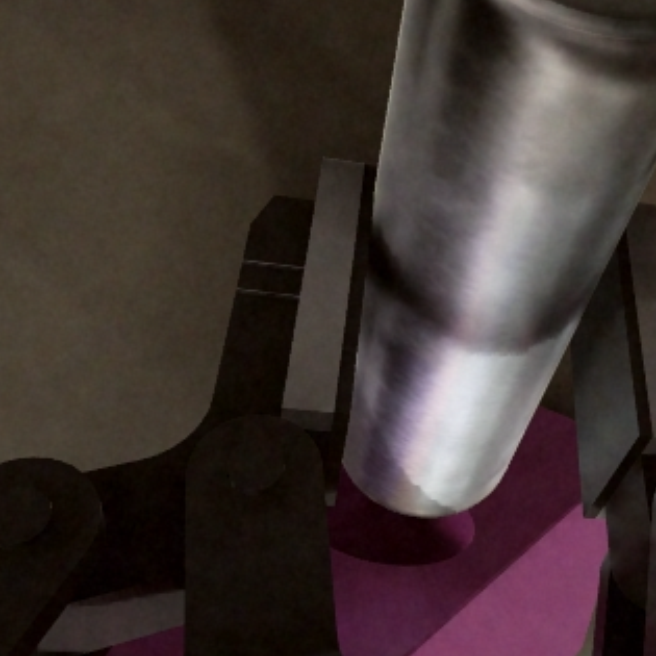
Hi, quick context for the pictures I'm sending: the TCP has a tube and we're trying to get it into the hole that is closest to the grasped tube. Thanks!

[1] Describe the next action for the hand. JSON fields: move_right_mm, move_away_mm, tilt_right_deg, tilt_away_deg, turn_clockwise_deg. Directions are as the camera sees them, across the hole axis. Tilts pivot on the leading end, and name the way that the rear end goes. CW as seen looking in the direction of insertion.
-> {"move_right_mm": -3.4, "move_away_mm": 6.3, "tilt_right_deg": -2, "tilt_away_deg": 37, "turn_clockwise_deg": 0}
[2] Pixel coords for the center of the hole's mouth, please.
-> [387, 514]
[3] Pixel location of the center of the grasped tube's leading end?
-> [425, 436]
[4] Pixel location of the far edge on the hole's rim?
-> [398, 473]
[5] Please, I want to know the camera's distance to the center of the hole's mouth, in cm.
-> 18.0 cm
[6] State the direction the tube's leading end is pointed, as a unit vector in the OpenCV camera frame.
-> [-0.26, 0.59, 0.76]
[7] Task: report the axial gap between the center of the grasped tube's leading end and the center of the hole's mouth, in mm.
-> 19.5 mm
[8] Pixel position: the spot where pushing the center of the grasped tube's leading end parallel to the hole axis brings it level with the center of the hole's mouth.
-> [402, 535]
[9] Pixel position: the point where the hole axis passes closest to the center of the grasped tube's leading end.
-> [409, 418]
